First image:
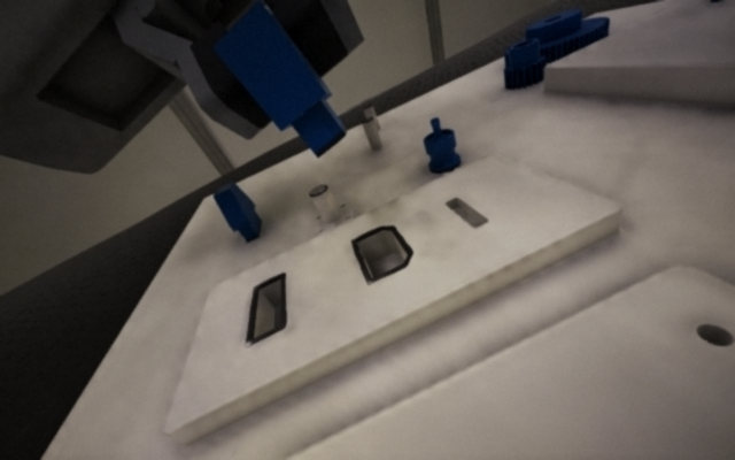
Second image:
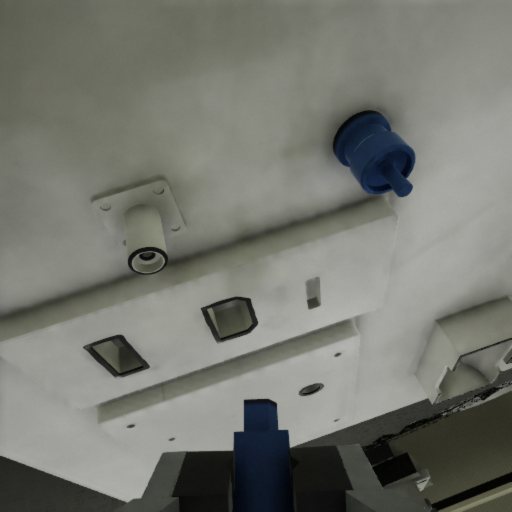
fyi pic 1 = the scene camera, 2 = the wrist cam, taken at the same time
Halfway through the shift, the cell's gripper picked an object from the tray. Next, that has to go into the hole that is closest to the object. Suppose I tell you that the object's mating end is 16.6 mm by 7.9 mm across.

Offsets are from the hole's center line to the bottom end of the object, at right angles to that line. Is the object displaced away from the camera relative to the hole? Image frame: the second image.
No
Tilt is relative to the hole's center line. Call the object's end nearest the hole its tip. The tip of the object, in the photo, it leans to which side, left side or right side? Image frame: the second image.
right
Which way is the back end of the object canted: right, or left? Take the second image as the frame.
It's canted left.
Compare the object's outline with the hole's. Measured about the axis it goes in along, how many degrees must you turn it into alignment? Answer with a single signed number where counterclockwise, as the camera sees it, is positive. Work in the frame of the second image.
+8 degrees
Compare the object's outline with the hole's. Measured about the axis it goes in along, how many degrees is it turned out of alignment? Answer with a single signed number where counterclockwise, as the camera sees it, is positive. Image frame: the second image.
-8 degrees
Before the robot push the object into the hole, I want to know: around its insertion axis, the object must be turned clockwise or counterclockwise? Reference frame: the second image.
Counterclockwise
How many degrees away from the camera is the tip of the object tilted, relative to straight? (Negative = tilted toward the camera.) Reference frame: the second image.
10°
